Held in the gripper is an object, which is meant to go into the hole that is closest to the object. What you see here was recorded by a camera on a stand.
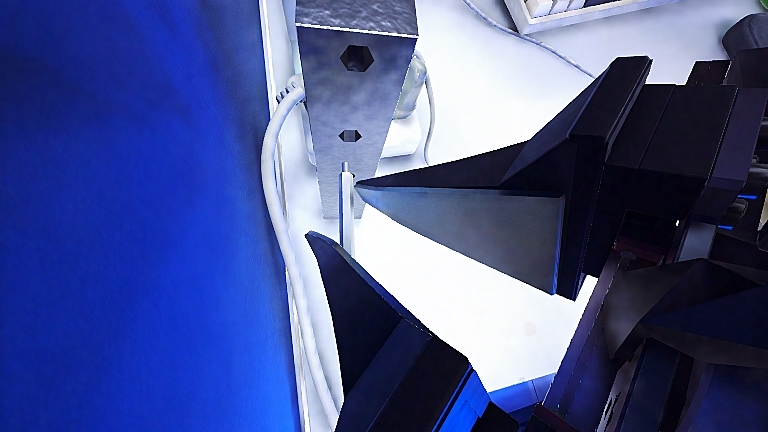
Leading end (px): (345, 163)
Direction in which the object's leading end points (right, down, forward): [-0.06, -0.95, 0.30]
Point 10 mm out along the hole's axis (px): (350, 158)
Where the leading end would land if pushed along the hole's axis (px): (345, 138)
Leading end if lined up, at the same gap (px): (350, 161)

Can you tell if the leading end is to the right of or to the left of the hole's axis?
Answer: Left

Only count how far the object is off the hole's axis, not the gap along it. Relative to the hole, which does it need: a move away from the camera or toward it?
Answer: toward
